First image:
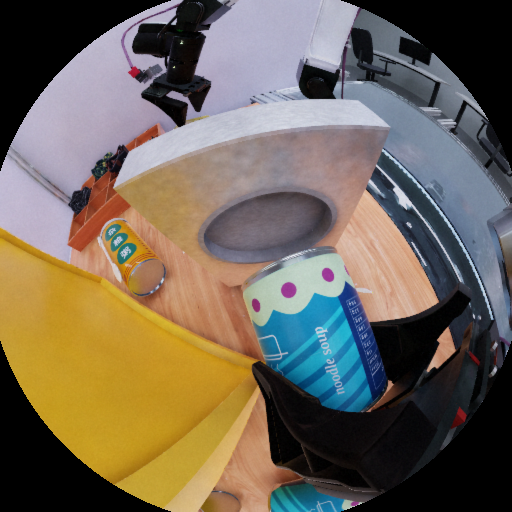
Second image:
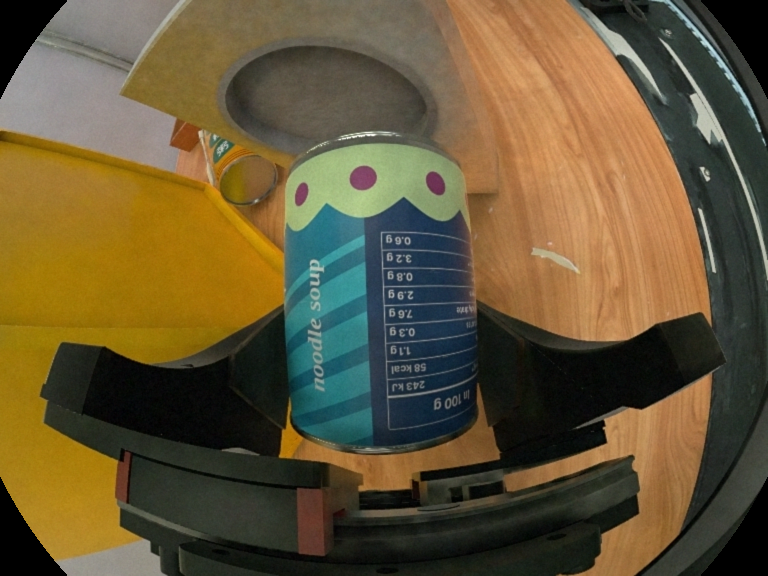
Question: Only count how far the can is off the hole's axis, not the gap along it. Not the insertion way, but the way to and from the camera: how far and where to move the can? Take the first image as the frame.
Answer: 33 mm closer to the camera

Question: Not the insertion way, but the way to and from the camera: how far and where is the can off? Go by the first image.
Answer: 33 mm too far from the camera

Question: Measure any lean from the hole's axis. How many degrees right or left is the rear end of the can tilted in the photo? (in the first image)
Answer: 7.9° right.

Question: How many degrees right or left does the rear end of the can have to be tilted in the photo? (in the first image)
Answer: 7.9° left.

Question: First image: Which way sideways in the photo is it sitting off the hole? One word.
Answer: right
